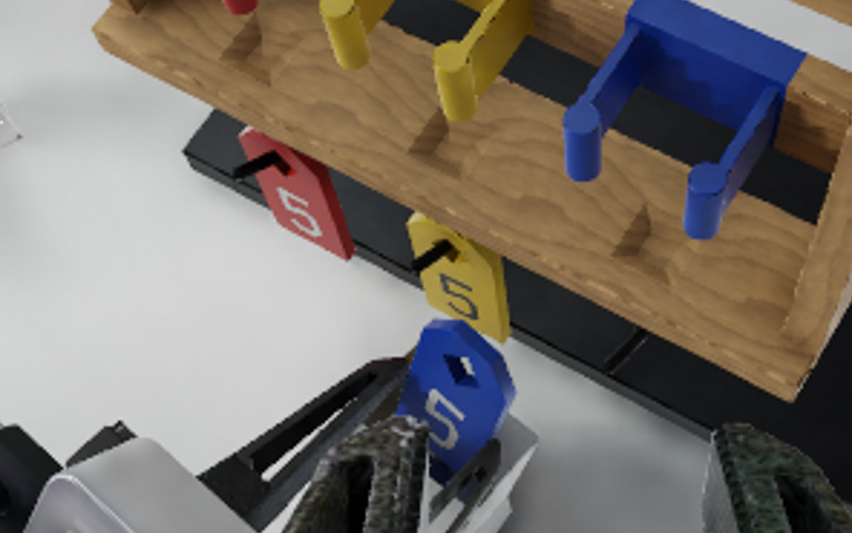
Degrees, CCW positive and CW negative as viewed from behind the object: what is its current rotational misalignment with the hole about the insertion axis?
-5°
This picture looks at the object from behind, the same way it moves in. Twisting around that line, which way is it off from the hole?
Clockwise.
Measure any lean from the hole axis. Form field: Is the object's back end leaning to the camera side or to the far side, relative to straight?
The back end leans 4° to the camera side.
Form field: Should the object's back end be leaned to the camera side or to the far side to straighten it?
The back end should be leaned 4° to the far side.
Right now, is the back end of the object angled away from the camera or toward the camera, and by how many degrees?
Toward the camera, 4 degrees
